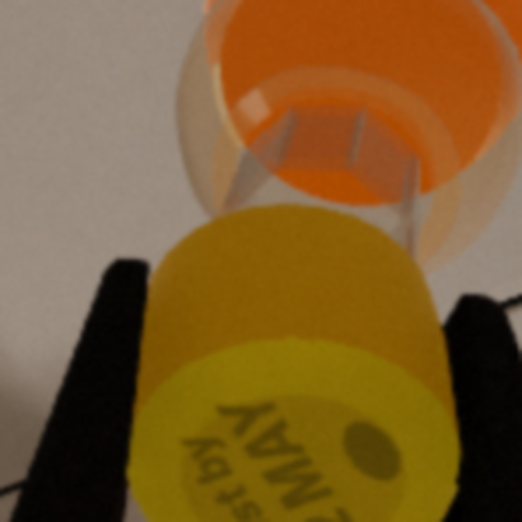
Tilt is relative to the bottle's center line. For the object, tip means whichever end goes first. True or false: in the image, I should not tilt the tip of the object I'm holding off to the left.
True
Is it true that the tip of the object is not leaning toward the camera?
No
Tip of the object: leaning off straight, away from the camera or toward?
Toward
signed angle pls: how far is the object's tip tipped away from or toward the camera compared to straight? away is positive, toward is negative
-6°
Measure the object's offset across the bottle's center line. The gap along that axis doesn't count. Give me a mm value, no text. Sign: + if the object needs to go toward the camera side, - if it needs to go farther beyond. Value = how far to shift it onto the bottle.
-5.4
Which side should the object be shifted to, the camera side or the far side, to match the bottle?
The far side, 5.4 mm.
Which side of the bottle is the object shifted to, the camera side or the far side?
The camera side, 5.4 mm.
